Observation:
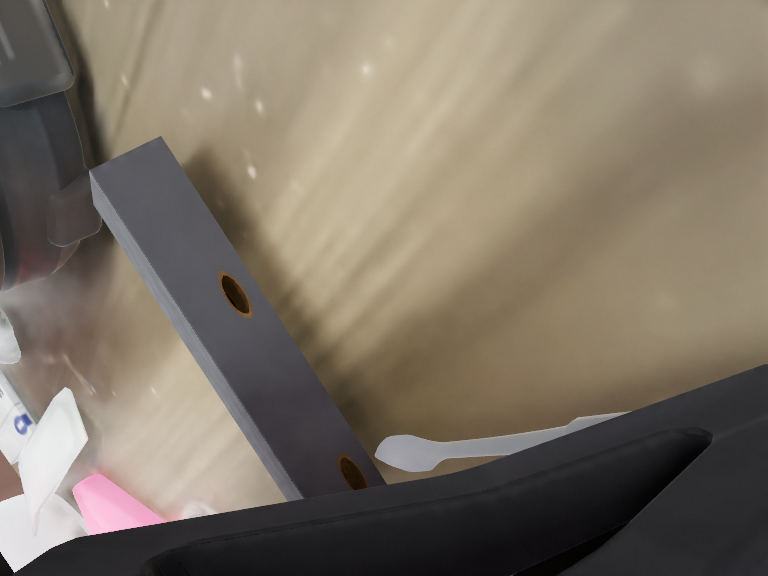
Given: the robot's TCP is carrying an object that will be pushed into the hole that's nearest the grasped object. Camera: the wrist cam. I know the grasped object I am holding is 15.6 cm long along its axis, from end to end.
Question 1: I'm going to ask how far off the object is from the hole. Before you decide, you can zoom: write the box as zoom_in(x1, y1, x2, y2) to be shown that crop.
zoom_in(250, 360, 440, 550)
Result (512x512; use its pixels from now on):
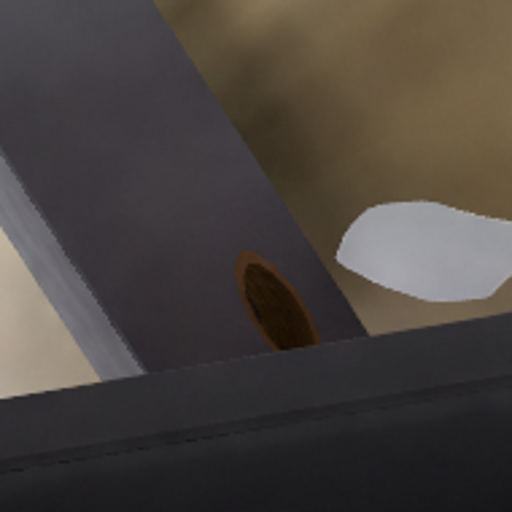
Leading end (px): (338, 259)
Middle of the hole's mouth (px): (279, 314)
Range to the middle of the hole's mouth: 15.9 cm
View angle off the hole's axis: 17°
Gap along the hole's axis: 23 mm
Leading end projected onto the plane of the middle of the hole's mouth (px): (244, 250)
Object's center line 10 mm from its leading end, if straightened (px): (389, 264)
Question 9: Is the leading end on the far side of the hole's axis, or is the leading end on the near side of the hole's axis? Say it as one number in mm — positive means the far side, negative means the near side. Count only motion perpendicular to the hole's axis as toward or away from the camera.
-4
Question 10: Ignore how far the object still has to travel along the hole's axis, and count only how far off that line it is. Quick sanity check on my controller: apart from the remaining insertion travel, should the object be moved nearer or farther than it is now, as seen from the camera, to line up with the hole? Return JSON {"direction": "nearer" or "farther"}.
{"direction": "farther"}
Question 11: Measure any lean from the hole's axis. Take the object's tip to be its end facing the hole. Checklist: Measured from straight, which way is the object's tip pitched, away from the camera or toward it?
The tip is pitched 12° toward the camera.
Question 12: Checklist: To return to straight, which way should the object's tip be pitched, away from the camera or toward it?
The tip should be pitched 12° away from the camera.
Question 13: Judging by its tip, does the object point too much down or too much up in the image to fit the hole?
down
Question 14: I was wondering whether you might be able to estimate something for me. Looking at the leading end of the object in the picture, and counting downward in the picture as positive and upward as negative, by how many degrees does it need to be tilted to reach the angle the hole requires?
-6°
